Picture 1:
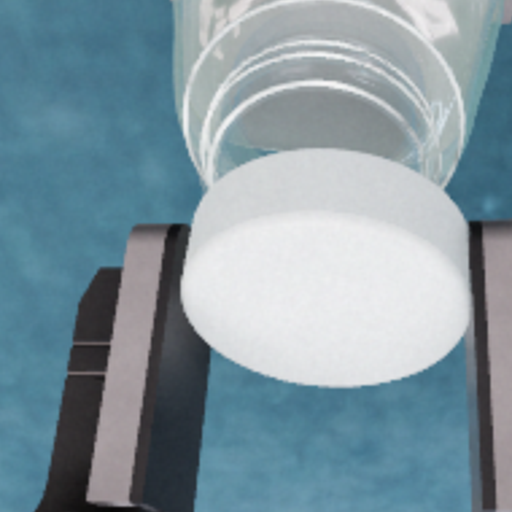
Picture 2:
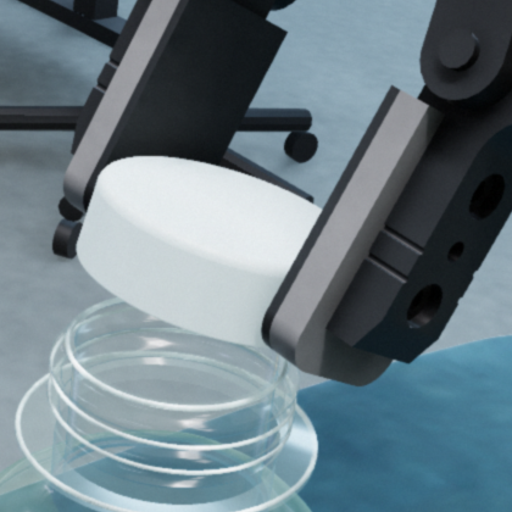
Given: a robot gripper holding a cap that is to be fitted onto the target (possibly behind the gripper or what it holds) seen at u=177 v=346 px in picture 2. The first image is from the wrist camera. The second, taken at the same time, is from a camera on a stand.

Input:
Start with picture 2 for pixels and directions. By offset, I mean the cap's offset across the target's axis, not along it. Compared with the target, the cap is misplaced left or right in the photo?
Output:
Right
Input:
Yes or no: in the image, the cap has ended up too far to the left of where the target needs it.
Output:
No
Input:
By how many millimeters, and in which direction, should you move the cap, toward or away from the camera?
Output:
5.4 mm toward the camera
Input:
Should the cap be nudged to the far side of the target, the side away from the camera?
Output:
No
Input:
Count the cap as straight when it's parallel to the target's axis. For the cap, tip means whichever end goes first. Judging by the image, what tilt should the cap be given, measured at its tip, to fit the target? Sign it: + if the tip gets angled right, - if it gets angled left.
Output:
10°
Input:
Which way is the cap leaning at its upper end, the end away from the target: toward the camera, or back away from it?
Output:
Back away from it
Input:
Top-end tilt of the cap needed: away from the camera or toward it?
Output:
The top end needs tilting 6° toward the camera.
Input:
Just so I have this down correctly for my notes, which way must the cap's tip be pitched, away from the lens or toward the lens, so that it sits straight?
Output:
Away
